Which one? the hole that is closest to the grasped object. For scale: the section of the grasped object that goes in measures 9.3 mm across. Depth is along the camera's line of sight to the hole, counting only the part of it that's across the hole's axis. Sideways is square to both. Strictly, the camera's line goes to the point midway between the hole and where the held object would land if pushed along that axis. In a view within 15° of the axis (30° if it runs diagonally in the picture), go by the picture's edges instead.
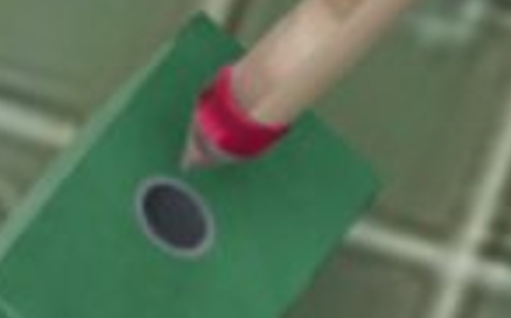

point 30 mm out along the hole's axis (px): x=295, y=105
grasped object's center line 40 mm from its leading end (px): x=345, y=14
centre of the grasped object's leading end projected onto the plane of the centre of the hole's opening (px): x=156, y=194
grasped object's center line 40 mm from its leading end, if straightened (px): x=347, y=15
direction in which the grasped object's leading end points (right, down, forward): [-0.49, 0.49, 0.73]
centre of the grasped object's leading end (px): x=184, y=168
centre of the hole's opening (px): x=174, y=216
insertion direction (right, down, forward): [-0.49, 0.48, 0.72]
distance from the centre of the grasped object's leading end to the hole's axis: 4 mm
